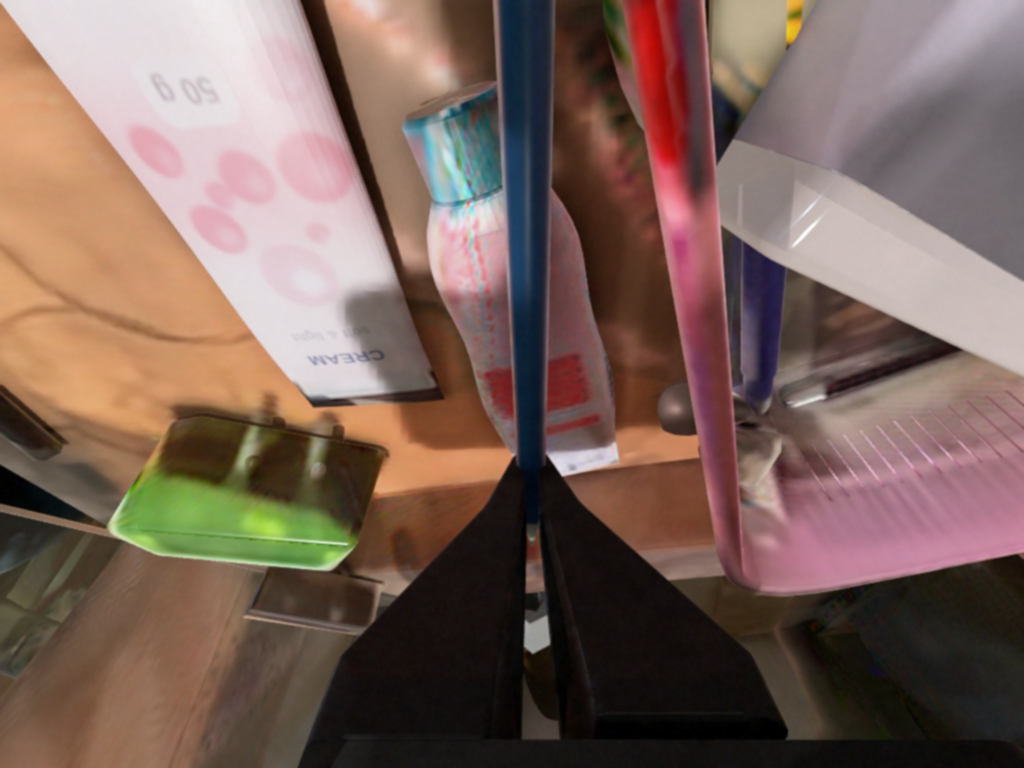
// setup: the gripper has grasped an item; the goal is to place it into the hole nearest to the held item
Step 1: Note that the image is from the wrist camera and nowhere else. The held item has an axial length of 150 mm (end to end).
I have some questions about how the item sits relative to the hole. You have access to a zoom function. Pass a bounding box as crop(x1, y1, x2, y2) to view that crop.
crop(440, 480, 600, 640)
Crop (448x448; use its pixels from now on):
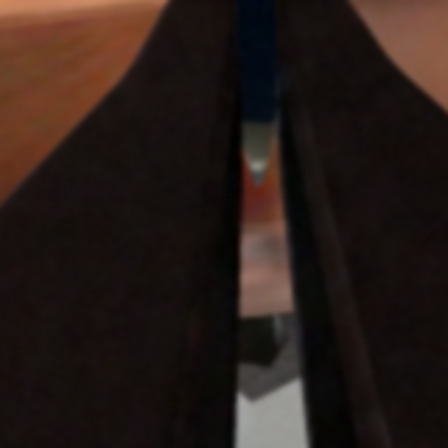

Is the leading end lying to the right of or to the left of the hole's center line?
Right

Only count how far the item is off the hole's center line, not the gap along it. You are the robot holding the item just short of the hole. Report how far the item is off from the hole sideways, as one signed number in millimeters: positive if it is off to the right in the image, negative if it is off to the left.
+1.6 mm

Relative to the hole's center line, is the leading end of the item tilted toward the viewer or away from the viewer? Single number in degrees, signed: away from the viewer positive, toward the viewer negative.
-3

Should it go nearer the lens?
No

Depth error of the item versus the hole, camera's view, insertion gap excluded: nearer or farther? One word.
nearer

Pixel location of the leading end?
[258, 183]

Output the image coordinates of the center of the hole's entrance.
[257, 335]

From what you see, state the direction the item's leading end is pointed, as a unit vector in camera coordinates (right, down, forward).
[0.04, 0.79, 0.61]

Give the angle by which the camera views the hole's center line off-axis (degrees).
19

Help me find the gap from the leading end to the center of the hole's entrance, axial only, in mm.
54.3

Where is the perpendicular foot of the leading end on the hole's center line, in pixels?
[244, 171]

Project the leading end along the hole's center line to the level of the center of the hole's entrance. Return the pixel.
[268, 346]
